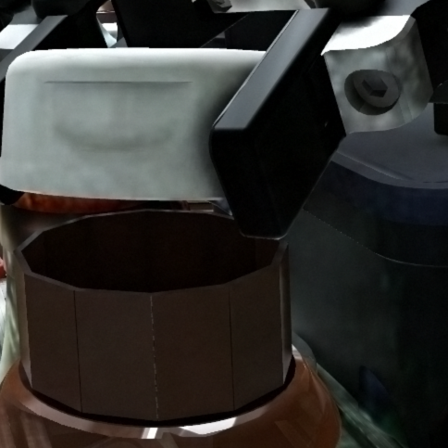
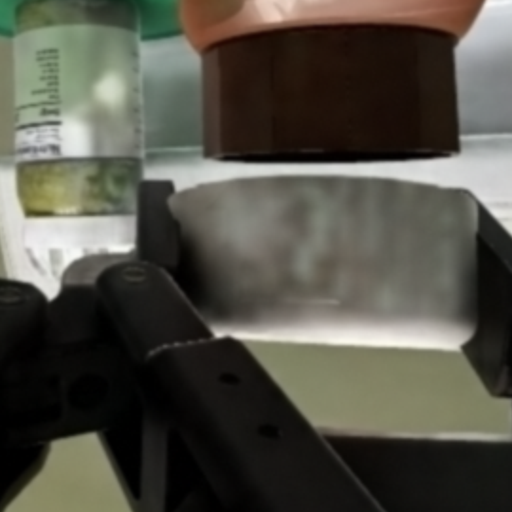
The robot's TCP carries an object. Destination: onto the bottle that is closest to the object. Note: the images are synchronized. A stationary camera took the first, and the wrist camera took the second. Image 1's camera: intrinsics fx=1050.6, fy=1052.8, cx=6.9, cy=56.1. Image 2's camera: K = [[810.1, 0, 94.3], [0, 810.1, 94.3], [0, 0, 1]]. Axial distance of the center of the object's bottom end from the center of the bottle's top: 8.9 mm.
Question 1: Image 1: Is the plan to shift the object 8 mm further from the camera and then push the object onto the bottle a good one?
No. That move goes the wrong way. Tilt the object's rear end 3° to the left and 9° nearer to the camera, pivoting on its leading end. Move the object 8 mm nearer to the camera. Then slide it straight on.
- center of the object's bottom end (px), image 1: (146, 184)
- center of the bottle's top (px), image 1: (148, 246)
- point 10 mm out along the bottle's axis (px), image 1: (145, 190)
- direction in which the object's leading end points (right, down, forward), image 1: [-0.01, 1.00, -0.03]
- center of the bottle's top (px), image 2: (328, 158)
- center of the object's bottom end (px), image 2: (314, 204)
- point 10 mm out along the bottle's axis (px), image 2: (330, 210)
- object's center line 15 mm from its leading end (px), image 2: (316, 288)
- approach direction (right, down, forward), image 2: [0.00, -0.99, 0.13]
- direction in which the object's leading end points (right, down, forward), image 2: [0.05, -0.95, 0.30]
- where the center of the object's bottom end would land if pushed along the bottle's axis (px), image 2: (313, 156)
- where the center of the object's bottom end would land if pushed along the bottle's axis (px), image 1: (149, 232)
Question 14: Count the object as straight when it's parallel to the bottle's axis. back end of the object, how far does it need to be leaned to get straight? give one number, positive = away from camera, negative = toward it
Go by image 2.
+10°
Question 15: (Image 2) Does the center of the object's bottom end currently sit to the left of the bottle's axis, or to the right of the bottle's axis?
left
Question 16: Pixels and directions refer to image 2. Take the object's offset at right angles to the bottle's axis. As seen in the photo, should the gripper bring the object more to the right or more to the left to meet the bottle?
It should bring it more to the right.
